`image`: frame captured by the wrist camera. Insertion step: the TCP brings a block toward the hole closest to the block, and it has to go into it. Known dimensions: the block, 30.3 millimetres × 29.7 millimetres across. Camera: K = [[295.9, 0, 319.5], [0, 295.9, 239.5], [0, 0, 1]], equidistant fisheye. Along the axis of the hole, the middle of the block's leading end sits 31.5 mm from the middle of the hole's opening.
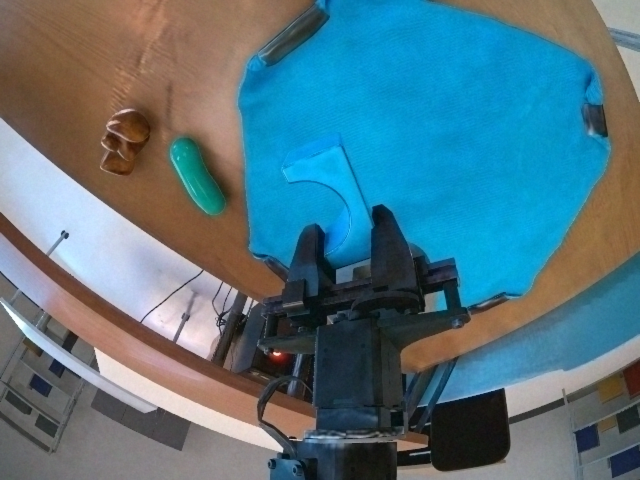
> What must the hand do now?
Tilt the block's back end 5 deg left and 5 deg to the near side, pivoting on its leading end. Twist it 11 deg clockwise, as seen from its back end. Move the block 2.1 mm to the far side. Then slide it straight in.
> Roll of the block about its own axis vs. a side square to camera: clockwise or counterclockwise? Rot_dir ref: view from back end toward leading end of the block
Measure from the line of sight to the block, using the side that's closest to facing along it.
Clockwise
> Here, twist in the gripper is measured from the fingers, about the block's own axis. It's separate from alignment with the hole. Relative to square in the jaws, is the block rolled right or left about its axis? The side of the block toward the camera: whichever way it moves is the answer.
Right
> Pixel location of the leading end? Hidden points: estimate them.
(355, 247)
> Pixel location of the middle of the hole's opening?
(373, 280)
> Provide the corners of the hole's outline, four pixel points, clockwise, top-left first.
(353, 268), (395, 257), (397, 294), (349, 304)
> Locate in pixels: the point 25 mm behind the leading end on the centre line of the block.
(339, 210)
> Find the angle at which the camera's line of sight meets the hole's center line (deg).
45
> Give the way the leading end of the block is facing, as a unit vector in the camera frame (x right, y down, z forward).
[0.39, 0.79, 0.47]
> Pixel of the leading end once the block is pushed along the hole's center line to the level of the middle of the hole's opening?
(374, 282)
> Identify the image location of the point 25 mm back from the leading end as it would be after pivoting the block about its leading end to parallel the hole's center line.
(336, 214)
